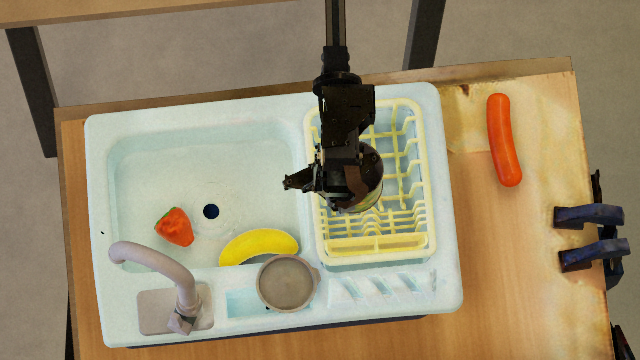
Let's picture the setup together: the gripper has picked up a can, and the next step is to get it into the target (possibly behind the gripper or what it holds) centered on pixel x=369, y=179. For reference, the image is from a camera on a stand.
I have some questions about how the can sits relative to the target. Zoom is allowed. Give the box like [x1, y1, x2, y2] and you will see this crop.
[160, 50, 470, 360]
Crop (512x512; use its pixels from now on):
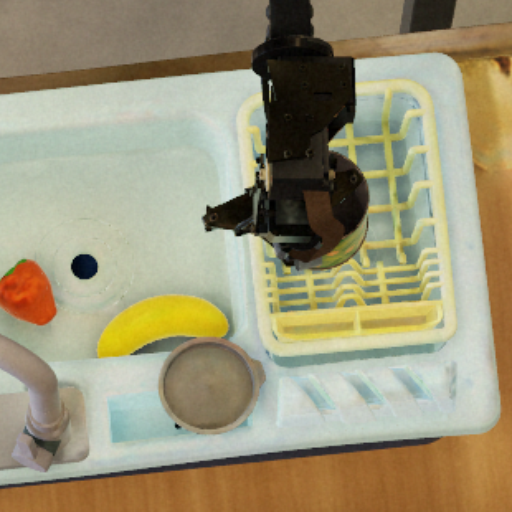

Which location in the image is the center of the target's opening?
[346, 214]

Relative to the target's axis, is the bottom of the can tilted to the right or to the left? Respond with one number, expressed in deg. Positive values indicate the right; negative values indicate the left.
0

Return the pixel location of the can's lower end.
[317, 221]

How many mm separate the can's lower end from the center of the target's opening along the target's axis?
Unclear at this size: probably 0 to 207 mm. A closer look would settle it.

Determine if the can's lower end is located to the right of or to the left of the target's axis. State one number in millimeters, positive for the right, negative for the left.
-18.3

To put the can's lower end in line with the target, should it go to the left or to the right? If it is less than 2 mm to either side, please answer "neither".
Right

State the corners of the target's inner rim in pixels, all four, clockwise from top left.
[245, 102], [420, 86], [448, 328], [271, 345]

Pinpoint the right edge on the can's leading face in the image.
[368, 227]

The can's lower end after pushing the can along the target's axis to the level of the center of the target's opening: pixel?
[315, 235]

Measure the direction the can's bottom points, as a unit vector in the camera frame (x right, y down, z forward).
[-0.01, 0.29, 0.96]

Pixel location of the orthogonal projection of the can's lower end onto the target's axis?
[348, 200]

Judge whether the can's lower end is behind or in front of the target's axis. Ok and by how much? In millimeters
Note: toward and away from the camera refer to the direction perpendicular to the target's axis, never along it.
17.1 mm in front

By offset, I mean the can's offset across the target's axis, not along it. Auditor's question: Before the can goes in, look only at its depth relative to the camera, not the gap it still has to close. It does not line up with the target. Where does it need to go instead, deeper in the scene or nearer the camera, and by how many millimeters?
Deeper in the scene, 17.1 mm
